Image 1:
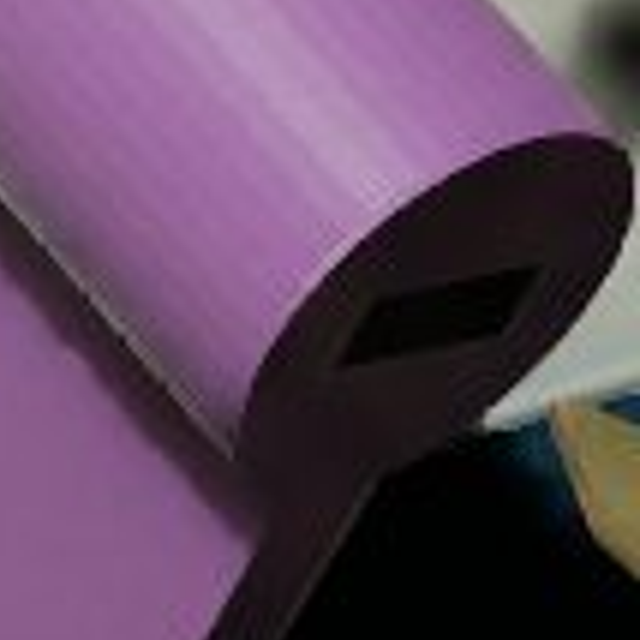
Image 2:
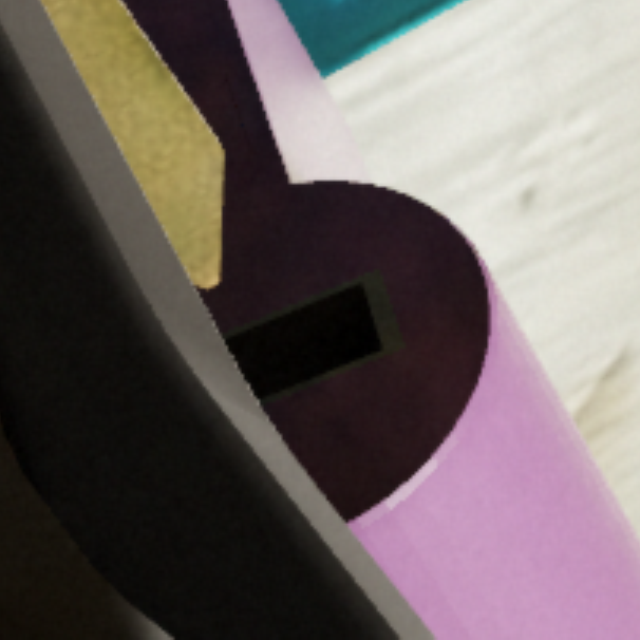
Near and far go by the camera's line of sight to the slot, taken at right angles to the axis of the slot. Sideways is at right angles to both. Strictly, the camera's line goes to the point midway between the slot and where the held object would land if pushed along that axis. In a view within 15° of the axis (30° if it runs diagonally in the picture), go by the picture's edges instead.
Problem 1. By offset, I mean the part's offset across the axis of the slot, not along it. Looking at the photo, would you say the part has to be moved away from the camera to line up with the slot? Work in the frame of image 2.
Yes
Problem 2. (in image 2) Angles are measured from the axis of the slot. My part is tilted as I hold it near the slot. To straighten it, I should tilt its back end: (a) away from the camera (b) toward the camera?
a
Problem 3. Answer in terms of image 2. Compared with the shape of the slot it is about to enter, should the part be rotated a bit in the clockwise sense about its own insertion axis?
Yes
